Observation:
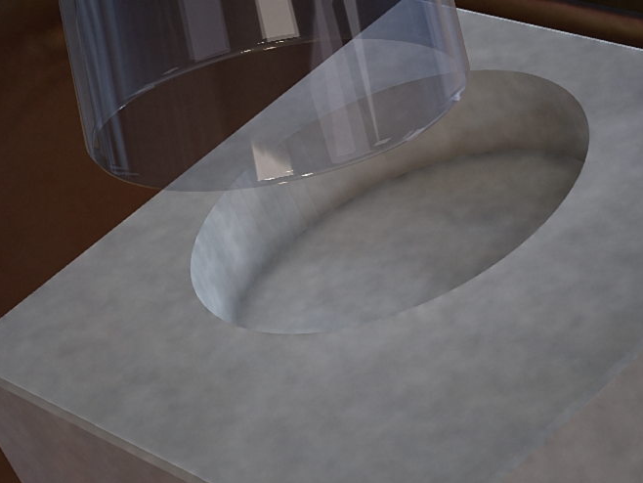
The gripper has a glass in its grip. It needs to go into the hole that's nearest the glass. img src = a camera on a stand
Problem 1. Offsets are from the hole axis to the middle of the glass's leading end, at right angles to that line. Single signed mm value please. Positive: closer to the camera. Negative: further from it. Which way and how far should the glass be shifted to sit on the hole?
29.5
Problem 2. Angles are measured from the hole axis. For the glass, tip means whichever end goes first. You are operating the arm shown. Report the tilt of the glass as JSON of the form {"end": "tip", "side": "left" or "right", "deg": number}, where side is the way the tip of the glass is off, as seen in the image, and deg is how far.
{"end": "tip", "side": "left", "deg": 13}
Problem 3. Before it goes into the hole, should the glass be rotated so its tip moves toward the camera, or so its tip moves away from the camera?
It should be rotated so its tip moves away from the camera.
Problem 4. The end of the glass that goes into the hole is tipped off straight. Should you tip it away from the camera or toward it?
away
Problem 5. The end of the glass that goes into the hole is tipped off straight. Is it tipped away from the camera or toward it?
toward
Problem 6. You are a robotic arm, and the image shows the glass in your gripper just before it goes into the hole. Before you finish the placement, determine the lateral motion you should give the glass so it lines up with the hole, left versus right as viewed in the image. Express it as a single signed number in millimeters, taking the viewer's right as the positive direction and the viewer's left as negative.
+12.0 mm
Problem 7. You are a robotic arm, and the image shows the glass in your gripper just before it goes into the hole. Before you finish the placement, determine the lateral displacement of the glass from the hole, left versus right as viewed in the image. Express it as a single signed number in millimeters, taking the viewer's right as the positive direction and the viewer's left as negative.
-12.0 mm
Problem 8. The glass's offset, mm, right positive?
-12.0 mm
